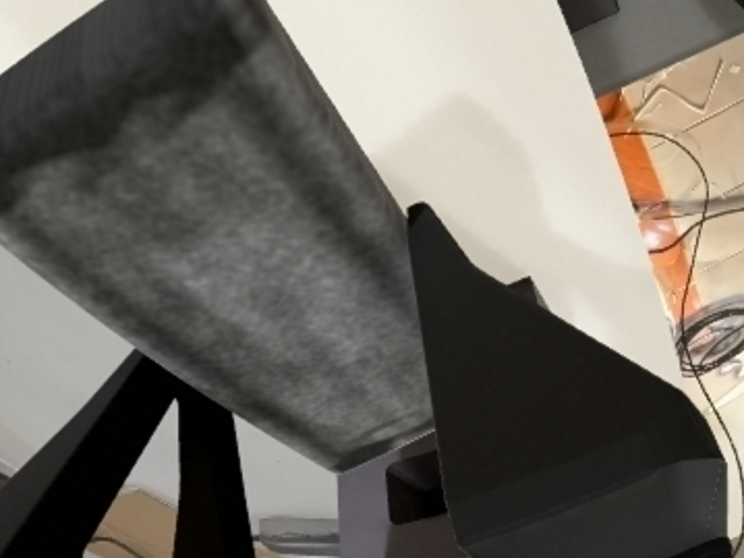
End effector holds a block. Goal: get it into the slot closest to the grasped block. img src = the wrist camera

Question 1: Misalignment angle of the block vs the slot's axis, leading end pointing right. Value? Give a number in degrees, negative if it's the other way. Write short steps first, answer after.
Leading end at (409, 406)
50 mm back along its center line: (314, 314)
If it were straight, that would be at (294, 297)
The difference has a component of 20.4 px right
At about 4.72 px/mm, that's 20.4 / 4.72 = 4.3 mm
Its tail end leans asin(4.3 / 50) = 5° that way, so its leading end points left
Answer: -5
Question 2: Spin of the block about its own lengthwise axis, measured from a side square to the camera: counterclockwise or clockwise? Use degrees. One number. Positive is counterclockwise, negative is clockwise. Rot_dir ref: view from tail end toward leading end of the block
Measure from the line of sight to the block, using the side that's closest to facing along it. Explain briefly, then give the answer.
Across its leading end, its midline runs from (328, 445) to (492, 362)
Square to the camera, that would run from (343, 471) to (473, 338)
So it's rolled about 22° clockwise
Answer: -22
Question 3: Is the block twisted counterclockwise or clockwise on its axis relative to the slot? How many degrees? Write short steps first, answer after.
Across its leading end, its midline runs from (328, 445) to (492, 362)
Matched to the slot, that would run from (325, 428) to (498, 379)
So it's rolled about 12° counterclockwise
Answer: Counterclockwise, 12°
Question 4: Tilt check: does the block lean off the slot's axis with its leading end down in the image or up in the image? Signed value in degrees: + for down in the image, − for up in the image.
-6
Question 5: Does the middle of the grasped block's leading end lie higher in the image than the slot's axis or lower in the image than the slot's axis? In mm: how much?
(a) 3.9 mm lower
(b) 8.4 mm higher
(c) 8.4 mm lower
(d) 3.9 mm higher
d
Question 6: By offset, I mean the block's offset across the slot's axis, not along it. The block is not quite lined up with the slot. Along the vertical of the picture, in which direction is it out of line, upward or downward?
Upward
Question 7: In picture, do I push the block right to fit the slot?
No
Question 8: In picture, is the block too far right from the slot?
Yes
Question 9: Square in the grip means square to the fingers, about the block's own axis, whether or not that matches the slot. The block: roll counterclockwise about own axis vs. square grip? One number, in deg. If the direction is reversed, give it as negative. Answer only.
7
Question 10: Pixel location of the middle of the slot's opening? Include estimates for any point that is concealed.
(462, 474)
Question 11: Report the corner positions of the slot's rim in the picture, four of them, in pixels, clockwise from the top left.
(384, 464), (534, 417), (549, 482), (389, 527)
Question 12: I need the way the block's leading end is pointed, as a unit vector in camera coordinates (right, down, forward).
[0.41, 0.62, 0.66]
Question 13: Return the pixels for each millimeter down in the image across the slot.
3.2
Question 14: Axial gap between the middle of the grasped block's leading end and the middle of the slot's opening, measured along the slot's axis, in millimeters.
39.4 mm
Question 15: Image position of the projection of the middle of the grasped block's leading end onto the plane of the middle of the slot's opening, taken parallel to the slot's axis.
(469, 460)
